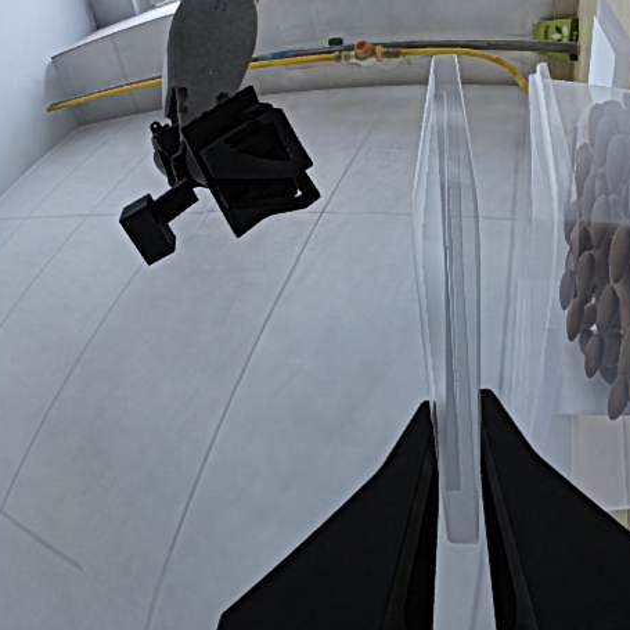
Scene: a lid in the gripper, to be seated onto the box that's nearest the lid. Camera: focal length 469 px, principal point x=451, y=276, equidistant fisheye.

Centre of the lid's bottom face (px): x=466, y=261
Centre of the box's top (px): x=524, y=264
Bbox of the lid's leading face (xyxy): [455, 50, 480, 553]
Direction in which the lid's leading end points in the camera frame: [1.00, -0.04, -0.01]
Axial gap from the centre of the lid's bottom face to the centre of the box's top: 21.1 mm
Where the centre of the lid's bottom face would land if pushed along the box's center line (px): x=524, y=264
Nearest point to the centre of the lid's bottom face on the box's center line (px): x=470, y=261
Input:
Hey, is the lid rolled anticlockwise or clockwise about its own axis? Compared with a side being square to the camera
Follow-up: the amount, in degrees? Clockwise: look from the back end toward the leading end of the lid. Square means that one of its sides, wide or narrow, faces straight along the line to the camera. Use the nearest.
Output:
Clockwise, 34°
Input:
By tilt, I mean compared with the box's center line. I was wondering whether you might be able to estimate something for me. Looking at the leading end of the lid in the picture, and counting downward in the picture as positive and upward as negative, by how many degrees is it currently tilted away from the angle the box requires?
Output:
-6°
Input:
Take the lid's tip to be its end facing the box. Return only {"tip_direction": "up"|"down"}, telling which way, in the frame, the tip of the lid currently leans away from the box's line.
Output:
{"tip_direction": "up"}
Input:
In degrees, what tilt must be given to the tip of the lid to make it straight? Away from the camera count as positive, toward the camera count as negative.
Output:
-7°
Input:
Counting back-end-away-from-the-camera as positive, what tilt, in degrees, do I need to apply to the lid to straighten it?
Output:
7 degrees
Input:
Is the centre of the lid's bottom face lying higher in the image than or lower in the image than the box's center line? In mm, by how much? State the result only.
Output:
0.0 mm
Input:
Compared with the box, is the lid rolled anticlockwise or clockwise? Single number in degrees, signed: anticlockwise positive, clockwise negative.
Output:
0
